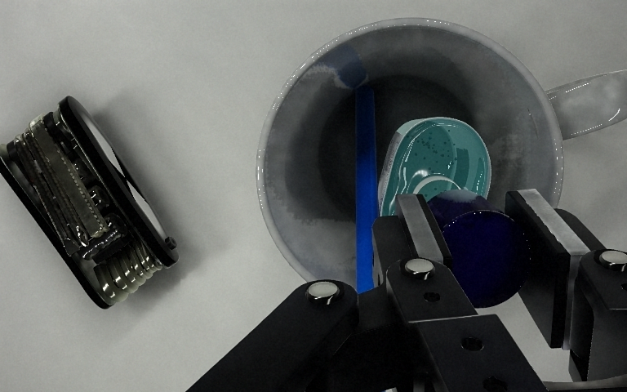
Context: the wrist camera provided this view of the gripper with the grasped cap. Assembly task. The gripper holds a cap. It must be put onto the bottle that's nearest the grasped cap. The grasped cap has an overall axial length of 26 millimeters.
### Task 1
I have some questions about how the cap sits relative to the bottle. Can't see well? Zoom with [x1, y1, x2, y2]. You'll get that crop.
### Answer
[340, 130, 530, 320]
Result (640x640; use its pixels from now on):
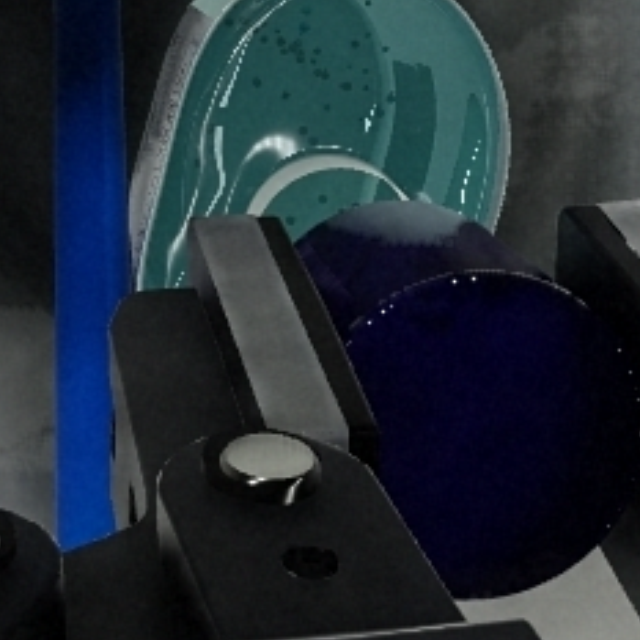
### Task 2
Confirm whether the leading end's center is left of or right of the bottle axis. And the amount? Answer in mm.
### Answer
3.2 mm right
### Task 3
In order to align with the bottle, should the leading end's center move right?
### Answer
No
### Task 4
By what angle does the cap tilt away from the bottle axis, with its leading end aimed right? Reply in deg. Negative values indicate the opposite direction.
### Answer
-6
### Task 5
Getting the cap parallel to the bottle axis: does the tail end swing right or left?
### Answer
Left
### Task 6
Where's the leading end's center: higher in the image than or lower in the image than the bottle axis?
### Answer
Lower
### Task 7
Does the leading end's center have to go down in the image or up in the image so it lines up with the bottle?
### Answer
Up
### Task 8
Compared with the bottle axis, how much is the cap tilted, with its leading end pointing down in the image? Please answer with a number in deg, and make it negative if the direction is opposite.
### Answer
-5
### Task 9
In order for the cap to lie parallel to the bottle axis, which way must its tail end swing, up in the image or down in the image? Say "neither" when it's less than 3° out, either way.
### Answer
Up
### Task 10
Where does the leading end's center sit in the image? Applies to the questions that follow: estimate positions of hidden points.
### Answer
x=392, y=339
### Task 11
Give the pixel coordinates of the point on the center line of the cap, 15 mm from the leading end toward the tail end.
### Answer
x=437, y=393
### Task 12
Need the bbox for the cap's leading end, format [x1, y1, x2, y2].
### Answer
[249, 199, 535, 475]
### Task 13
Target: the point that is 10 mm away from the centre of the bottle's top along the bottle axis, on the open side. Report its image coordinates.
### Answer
x=333, y=254
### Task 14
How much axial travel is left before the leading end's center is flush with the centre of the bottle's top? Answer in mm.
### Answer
Hard to tell when looking along the axis: about 23 to 44 mm. A side view would help.
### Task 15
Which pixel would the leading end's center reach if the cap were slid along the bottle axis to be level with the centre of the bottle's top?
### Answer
x=357, y=290
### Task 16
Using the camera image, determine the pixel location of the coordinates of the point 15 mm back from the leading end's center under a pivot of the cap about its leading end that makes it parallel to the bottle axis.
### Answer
x=416, y=374
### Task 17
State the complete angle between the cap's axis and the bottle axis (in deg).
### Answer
8
